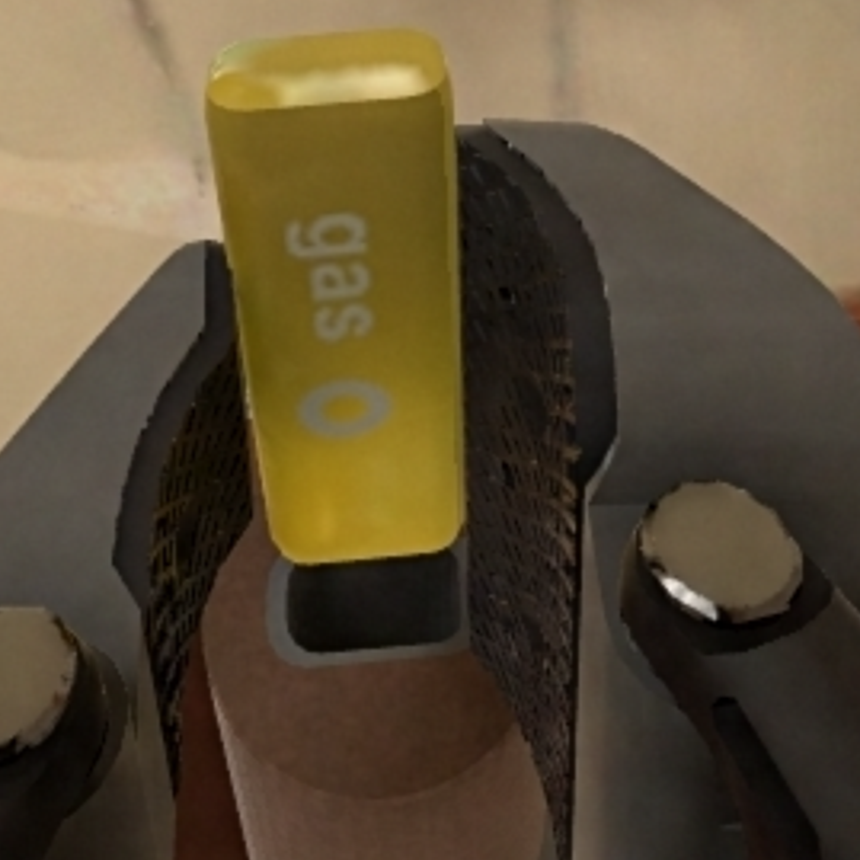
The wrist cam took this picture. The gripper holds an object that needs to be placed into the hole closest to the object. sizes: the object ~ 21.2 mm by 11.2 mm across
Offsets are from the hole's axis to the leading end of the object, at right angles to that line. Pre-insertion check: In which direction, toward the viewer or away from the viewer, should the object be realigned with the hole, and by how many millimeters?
Away from the viewer, 6.6 mm
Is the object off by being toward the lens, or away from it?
Toward the lens, 6.6 mm.
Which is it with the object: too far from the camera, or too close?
Too close to the camera, 6.6 mm.
